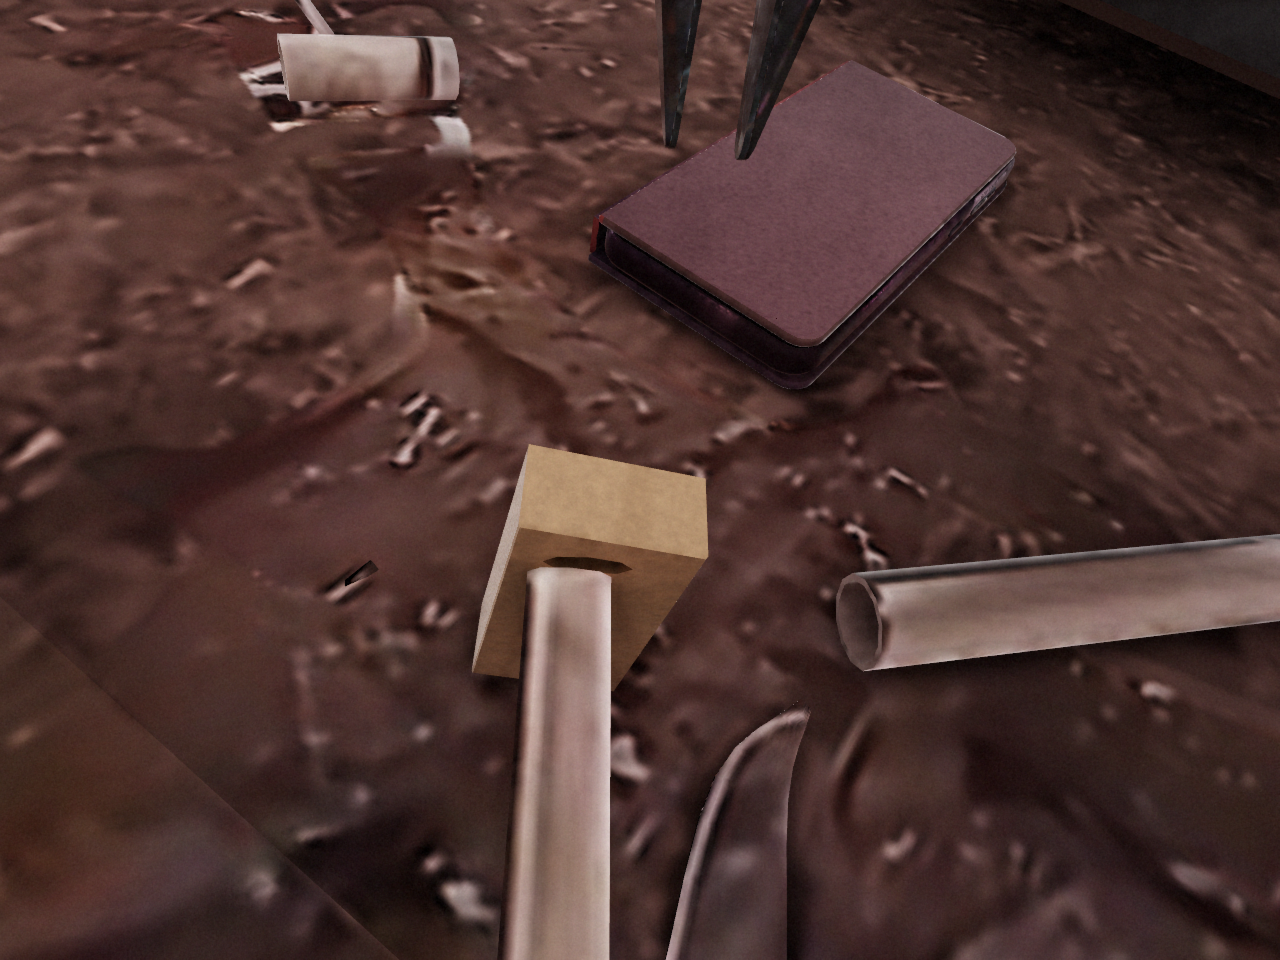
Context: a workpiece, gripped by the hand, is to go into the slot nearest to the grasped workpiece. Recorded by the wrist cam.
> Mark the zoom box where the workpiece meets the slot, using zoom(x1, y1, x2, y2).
zoom(460, 470, 820, 830)
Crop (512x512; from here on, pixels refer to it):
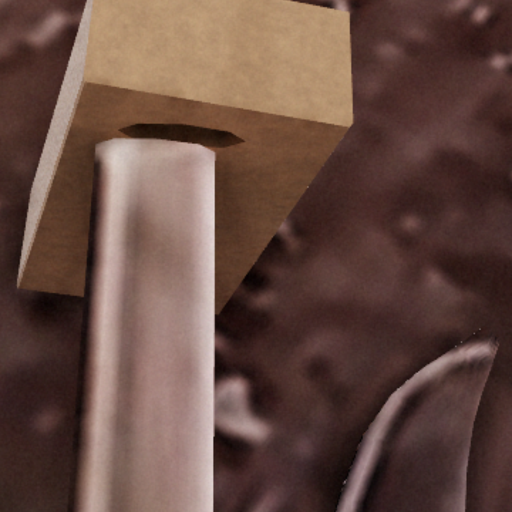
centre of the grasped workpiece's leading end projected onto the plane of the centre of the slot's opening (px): (156, 143)

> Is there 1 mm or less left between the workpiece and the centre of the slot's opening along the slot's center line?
yes

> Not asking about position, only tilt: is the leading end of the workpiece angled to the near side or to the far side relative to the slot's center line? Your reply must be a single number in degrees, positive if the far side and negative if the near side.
1

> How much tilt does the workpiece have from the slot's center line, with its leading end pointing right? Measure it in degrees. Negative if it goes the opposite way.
-2

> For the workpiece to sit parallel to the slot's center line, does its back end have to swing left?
yes
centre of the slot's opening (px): (181, 135)
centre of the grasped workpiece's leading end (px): (155, 148)
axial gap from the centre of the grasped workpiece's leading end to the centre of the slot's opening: 0.6 mm

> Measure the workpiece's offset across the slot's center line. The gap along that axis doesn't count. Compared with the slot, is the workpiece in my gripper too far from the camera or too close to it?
It's too far from the camera.
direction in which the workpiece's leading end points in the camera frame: [-0.02, -0.79, 0.61]
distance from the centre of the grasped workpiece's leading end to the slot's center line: 3.6 mm
